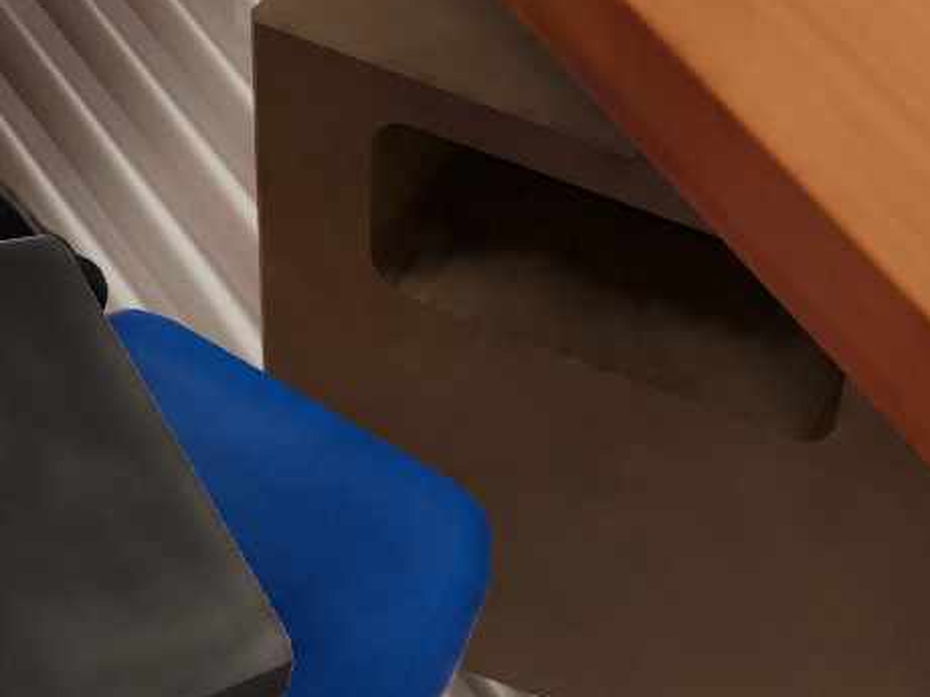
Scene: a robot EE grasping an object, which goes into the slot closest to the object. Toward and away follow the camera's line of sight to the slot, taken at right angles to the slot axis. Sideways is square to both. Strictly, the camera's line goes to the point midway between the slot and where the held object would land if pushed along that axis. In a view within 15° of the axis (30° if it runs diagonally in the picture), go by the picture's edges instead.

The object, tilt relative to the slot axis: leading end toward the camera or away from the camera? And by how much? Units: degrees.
1 degree away
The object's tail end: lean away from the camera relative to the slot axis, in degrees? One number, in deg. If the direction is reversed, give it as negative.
-1
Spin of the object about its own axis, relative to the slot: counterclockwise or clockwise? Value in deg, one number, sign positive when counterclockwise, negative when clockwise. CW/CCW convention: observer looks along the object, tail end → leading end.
-13
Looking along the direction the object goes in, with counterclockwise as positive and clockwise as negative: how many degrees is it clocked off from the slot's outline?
-13°
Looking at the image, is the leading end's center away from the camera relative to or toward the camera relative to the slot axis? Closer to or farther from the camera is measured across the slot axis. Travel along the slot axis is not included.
Away
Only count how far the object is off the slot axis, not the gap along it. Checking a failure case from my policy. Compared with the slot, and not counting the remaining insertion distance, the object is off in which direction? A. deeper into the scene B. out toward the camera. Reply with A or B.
A
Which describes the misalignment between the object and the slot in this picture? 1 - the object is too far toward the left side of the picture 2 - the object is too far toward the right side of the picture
1
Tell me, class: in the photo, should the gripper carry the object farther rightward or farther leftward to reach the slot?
It should carry it farther rightward.
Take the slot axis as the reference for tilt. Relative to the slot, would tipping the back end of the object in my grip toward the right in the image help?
Yes
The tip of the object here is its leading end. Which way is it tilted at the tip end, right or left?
right
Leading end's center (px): [298, 454]
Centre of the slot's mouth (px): [605, 286]
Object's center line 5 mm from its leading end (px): [267, 492]
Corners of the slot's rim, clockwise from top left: [371, 110], [862, 290], [830, 453], [369, 282]
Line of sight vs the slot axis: 48 degrees
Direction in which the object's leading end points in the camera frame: [0.32, -0.61, 0.73]
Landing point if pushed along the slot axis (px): [444, 259]
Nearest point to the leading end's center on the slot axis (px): [471, 487]
